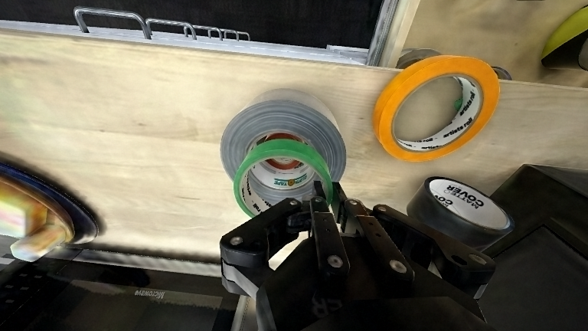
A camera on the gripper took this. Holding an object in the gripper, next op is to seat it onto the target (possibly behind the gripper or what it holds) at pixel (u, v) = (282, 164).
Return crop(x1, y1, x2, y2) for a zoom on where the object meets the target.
crop(160, 0, 450, 290)
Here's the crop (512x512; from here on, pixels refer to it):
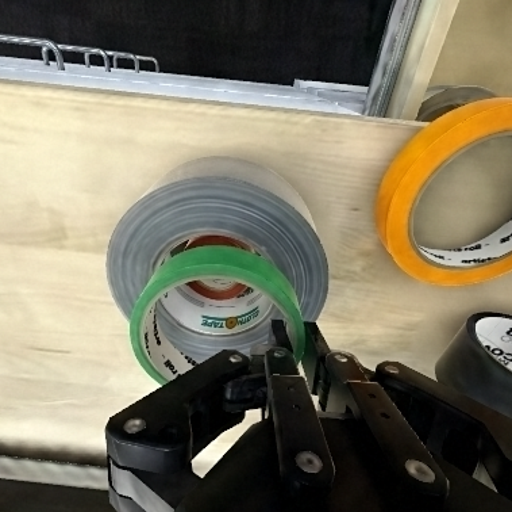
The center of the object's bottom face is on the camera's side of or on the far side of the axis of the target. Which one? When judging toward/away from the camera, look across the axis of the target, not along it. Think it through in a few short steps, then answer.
Leading end at [220, 317], target at [215, 291]
Gap along the axis ≈ 19.4 mm
Pushed straight on, it lands at [224, 297]
Its miss has a component of 4.2 px away from the camera
Scale that way ≈ 1.27 px/mm
Offset = 4.2 / 1.27 = 3.3 mm
Answer: Far side
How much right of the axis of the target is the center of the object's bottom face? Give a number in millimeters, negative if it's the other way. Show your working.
Leading end at [220, 317], target at [215, 291]
Gap along the axis ≈ 19.4 mm
Pushed straight on, it lands at [224, 297]
Its miss has a component of 9.3 px right
Scale that way ≈ 1.57 px/mm
Offset = 9.3 / 1.57 = 5.9 mm
Answer: 5.9
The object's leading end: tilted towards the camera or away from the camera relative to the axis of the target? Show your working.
If it were straight, the object would be seen about 40° from end-on
It's seen about 35° from end-on
Its tail end leans 40 - 35 = 5° towards the camera, so its leading end points away from the camera
Answer: Away
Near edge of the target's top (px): [237, 179]
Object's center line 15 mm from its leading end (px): [218, 332]
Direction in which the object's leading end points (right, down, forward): [0.04, -0.50, 0.87]
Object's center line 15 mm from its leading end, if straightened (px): [217, 334]
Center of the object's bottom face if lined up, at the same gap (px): [211, 310]
